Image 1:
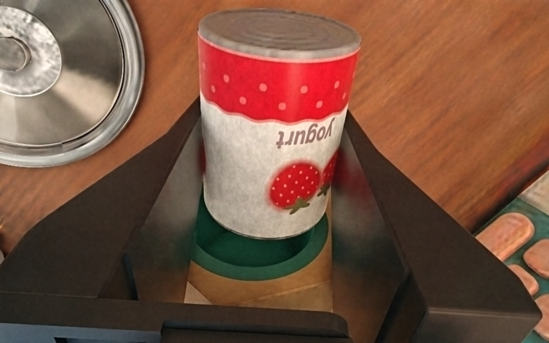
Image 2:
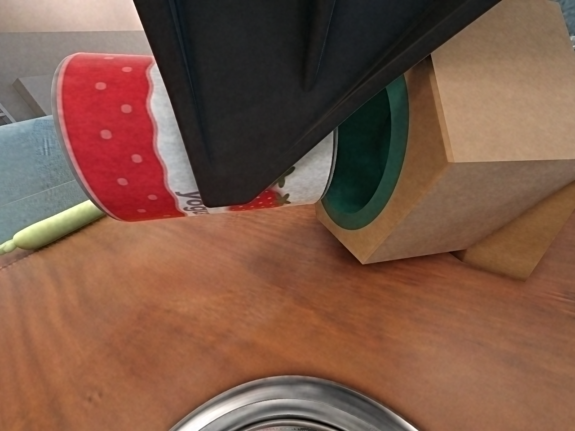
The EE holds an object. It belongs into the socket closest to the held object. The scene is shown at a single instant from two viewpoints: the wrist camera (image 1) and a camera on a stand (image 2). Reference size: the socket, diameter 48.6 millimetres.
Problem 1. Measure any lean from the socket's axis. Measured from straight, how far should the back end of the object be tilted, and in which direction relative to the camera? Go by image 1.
2°, toward the camera
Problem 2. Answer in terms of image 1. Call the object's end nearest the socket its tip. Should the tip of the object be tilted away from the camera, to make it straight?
Yes
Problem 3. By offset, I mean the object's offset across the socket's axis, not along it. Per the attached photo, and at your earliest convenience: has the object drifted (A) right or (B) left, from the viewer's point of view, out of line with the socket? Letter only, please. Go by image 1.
A
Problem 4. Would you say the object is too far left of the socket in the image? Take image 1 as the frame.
No
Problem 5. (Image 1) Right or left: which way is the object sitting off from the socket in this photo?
right
